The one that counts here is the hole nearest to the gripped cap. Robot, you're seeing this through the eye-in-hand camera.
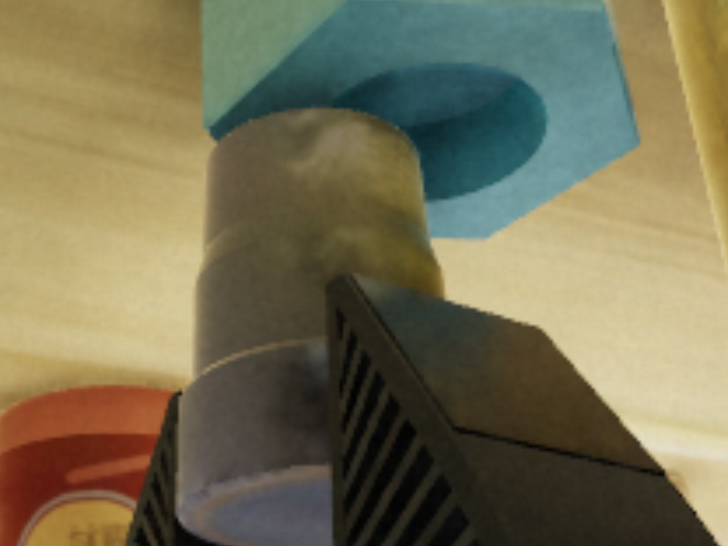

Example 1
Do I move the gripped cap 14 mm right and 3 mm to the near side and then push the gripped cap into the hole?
Yes. It's already straight, so go ahead.
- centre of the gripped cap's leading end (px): (311, 170)
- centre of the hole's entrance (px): (427, 138)
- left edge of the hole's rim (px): (309, 150)
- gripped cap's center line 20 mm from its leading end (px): (320, 315)
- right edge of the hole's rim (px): (547, 127)
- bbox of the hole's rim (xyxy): [310, 62, 547, 202]
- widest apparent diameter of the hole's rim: 239 px
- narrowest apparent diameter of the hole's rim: 137 px
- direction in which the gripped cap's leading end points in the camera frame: [-0.05, -0.91, 0.41]
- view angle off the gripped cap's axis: 57°
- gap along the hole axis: 1 mm
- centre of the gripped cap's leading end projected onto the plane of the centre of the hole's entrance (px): (311, 165)
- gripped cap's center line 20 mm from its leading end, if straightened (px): (319, 313)
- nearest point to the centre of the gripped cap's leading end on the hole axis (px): (428, 143)
